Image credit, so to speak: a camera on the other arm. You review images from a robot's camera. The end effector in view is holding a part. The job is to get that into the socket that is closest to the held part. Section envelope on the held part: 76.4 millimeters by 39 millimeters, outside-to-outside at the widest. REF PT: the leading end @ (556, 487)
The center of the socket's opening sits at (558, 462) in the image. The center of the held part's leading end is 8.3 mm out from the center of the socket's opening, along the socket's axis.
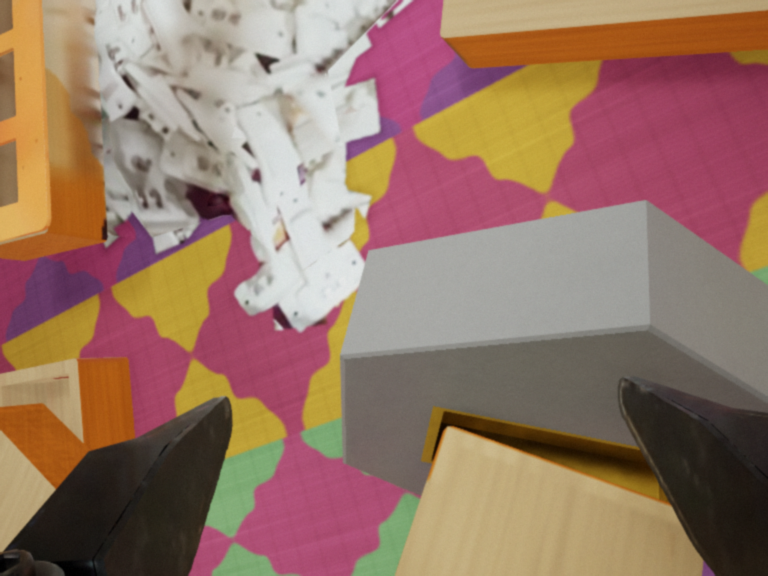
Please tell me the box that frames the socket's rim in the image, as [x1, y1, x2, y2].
[430, 410, 711, 508]
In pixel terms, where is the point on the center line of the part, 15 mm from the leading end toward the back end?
(545, 534)
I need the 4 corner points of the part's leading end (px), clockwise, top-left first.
(447, 423), (707, 516), (655, 544), (434, 463)
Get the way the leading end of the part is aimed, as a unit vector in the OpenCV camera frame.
[0.34, -0.80, 0.50]
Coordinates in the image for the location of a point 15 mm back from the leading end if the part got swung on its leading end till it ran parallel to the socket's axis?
(554, 535)
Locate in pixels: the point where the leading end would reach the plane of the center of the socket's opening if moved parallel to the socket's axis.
(558, 461)
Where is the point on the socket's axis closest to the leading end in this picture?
(556, 487)
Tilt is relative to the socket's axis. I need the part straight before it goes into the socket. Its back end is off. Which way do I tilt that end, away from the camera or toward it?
Toward the camera.
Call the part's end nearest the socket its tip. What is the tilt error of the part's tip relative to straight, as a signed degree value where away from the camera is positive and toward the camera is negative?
-1.8°
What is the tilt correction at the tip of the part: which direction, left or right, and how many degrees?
Left, 9.3°
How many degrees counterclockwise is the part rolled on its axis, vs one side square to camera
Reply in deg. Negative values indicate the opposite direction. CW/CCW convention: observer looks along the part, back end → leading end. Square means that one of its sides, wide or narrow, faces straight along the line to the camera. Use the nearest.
-9.7
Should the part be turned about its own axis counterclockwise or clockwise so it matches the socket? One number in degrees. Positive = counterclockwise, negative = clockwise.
0.4
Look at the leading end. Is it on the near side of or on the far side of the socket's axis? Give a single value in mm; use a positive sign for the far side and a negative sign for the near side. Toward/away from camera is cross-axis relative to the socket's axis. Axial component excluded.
-0.7
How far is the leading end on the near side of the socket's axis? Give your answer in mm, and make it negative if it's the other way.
0.7
